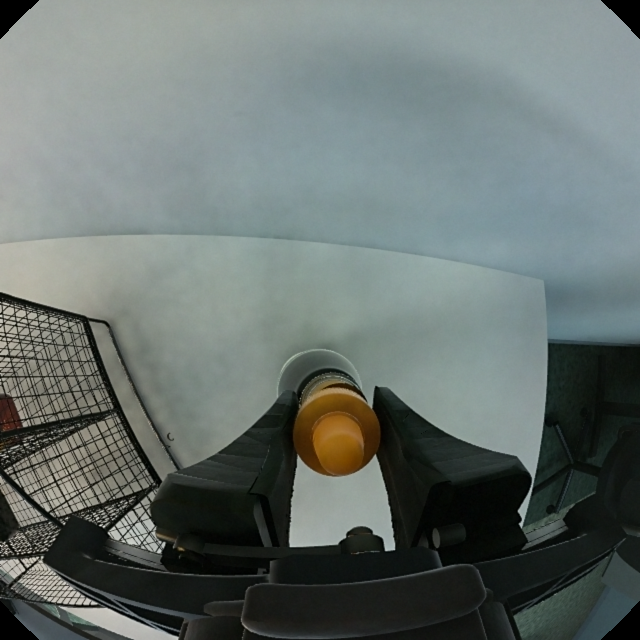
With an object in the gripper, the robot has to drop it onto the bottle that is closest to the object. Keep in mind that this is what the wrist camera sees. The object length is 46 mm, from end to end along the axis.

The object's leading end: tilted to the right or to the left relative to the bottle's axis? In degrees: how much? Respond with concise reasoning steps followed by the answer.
Leading end at (335, 426)
30 mm back along its center line: (339, 445)
If it were straight, that would be at (352, 450)
The difference has a component of 12.5 px to the left
At about 3.27 px/mm, that's 12.5 / 3.27 = 3.8 mm
Its tail end leans asin(3.8 / 30) = 7° that way, so its leading end points to the right
=> Right, 7 degrees

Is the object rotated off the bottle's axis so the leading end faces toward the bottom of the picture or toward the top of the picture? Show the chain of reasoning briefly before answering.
Leading end at (335, 426)
30 mm back along its center line: (339, 445)
If it were straight, that would be at (352, 450)
The difference has a component of 5.6 px toward the top of the picture
At about 3.07 px/mm, that's 5.6 / 3.07 = 1.8 mm
Its tail end leans asin(1.8 / 30) = 3° that way, so its leading end points toward the bottom of the picture
=> Down

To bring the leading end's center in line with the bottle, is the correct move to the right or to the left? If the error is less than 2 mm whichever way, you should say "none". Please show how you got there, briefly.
Leading end at (335, 426), bottle at (339, 412)
Gap along the axis ≈ 6.0 mm
Pushed straight on, it lands at (332, 423)
Its miss has a component of 6.9 px to the left
Scale that way ≈ 2.35 px/mm
Offset = 6.9 / 2.35 = 2.9 mm
=> Right

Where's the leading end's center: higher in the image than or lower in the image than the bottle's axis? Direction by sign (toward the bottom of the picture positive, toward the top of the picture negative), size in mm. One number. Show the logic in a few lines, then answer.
Leading end at (335, 426), bottle at (339, 412)
Gap along the axis ≈ 6.0 mm
Pushed straight on, it lands at (332, 423)
Its miss has a component of 10.2 px toward the bottom of the picture
Scale that way ≈ 2.29 px/mm
Offset = 10.2 / 2.29 = 4.5 mm
=> 4.5

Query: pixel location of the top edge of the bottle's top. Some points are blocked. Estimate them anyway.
(339, 382)

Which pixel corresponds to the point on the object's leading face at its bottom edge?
(334, 463)

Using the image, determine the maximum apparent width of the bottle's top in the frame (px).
60 px

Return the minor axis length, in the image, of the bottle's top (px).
57 px

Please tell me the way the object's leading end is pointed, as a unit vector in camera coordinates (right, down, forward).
[0.01, 0.17, 0.98]
